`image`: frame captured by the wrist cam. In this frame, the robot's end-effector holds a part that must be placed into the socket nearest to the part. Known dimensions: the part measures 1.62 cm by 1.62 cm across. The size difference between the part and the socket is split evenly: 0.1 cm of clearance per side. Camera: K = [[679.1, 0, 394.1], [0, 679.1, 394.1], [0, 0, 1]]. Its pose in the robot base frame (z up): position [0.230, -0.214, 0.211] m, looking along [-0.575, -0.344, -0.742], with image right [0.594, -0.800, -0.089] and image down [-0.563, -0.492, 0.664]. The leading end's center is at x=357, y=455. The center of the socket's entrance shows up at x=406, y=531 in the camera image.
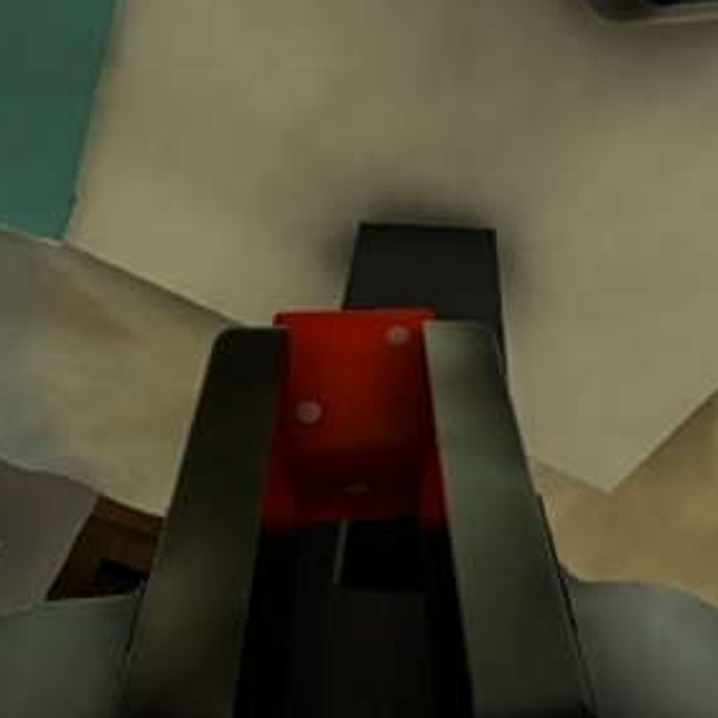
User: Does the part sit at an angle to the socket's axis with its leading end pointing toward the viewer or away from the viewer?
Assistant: away
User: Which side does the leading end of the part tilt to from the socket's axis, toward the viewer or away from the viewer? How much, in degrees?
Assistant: 14° away
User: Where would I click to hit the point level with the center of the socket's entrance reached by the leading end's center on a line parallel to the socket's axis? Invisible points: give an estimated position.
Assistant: x=359, y=554
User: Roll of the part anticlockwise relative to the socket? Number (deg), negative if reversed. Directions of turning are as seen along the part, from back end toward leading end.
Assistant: 7
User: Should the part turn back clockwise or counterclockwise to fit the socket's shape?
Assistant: clockwise
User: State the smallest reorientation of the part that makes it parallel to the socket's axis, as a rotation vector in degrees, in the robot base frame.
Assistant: [-8, 12, 2]
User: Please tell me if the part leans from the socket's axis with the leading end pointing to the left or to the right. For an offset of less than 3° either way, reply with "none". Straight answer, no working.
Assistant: none
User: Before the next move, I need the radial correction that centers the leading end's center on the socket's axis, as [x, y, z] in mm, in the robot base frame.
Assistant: [3.4, -4.7, -4.2]
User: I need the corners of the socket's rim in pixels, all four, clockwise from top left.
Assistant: x=347, y=476, x=473, y=484, x=475, y=596, x=330, y=586
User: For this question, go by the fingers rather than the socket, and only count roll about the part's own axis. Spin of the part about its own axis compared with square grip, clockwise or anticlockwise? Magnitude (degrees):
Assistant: 1° anticlockwise
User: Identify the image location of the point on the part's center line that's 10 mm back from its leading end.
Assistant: x=355, y=407
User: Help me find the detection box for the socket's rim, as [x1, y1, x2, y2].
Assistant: [330, 476, 475, 596]
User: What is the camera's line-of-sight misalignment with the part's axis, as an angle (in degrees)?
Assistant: 29
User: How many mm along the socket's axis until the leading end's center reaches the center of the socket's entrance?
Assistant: 18.9 mm
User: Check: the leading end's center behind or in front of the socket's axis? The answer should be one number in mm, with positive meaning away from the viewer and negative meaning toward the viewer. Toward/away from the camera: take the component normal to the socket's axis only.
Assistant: -3.7
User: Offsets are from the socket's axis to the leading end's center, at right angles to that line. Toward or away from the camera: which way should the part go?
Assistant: Away from the camera
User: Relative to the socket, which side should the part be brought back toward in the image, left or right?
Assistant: Right
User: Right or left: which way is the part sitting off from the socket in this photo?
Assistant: left
